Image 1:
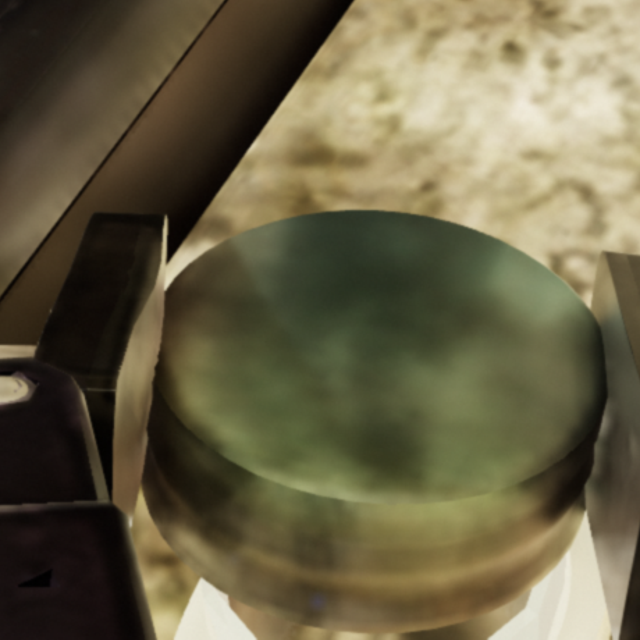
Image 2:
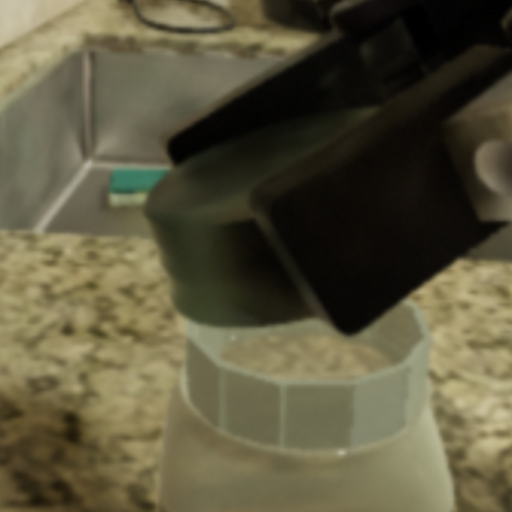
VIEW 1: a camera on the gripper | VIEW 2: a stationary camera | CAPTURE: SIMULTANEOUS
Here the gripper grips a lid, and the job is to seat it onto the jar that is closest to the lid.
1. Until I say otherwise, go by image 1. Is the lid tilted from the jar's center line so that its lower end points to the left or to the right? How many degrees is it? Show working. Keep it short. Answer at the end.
Lower end at [364, 461]
10 mm back along its center line: [373, 383]
If it were straight, that would be at [356, 405]
The difference has a component of 20.7 px to the right
At about 10.52 px/mm, that's 20.7 / 10.52 = 2.0 mm
Its back end leans asin(2.0 / 10) = 12° that way, so its lower end points to the left
So: Left, 12 degrees
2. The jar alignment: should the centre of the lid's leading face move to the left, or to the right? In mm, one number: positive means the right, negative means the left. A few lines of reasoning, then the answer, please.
Lower end at [364, 461], jar at [376, 519]
Gap along the axis ≈ 11.7 mm
Pushed straight on, it lands at [374, 519]
Its miss has a component of 2.1 px to the left
Scale that way ≈ 9.55 px/mm
Offset = 2.1 / 9.55 = 0.2 mm
So: 0.2
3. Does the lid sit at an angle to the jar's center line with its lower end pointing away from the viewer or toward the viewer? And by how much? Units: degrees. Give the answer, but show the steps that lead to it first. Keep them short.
Lower end at [364, 461]
10 mm back along its center line: [373, 383]
If it were straight, that would be at [356, 405]
The difference has a component of 22.4 px away from the viewer
At about 8.75 px/mm, that's 22.4 / 8.75 = 2.6 mm
Its back end leans asin(2.6 / 10) = 15° that way, so its lower end points toward the viewer
So: Toward, 15 degrees
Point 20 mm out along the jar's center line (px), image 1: [359, 414]
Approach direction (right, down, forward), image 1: [0.09, 0.63, 0.77]
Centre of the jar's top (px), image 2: [308, 321]
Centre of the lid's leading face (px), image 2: [312, 254]
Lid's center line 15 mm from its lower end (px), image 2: [285, 163]
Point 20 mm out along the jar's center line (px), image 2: [315, 202]
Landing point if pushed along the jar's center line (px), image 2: [308, 322]
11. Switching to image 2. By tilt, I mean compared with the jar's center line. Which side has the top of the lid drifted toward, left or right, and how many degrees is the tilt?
Left, 19°
